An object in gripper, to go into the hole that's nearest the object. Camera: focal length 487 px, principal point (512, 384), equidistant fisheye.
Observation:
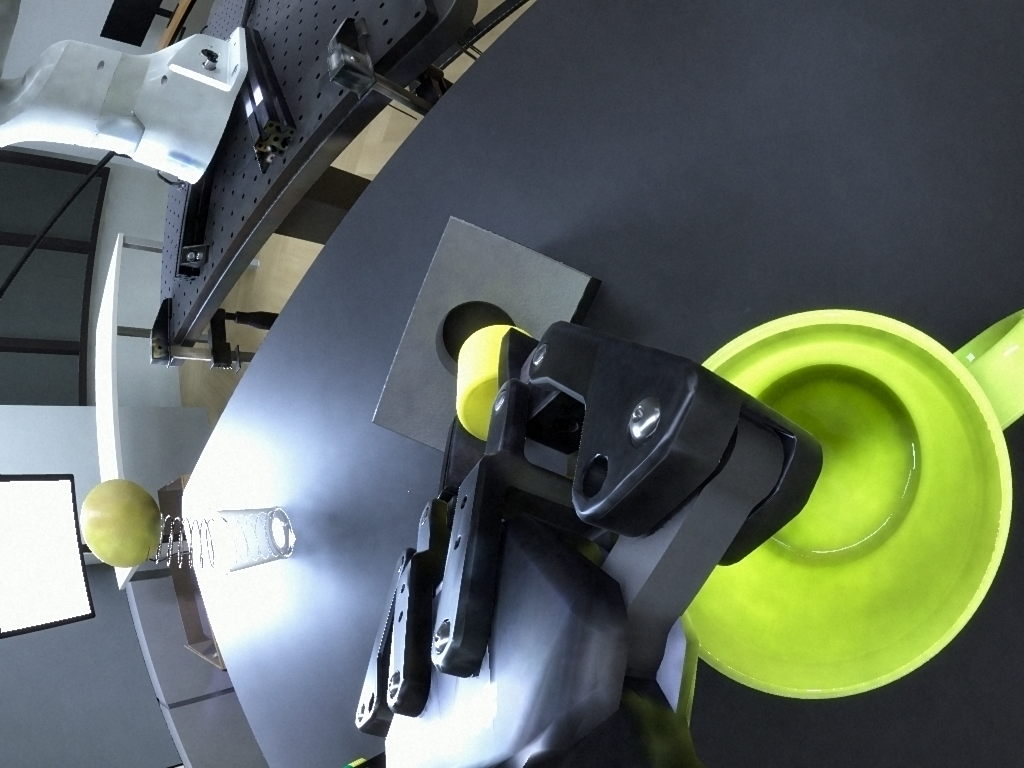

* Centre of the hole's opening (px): (477, 343)
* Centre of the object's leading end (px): (500, 361)
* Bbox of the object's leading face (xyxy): [458, 324, 541, 395]
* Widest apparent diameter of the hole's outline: 84 px
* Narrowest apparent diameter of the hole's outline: 82 px
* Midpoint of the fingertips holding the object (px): (504, 389)
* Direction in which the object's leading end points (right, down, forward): [-0.06, -0.57, 0.82]
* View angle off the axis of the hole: 13°
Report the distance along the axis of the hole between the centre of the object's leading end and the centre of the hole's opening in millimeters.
Unclear from nearly end-on: about 5 to 24 mm. A side view would help.
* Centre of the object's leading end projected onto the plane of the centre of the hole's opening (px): (501, 356)
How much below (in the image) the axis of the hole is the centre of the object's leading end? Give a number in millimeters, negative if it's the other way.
5.3
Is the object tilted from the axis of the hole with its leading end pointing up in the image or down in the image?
Up
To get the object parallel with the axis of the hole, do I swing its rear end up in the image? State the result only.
Yes
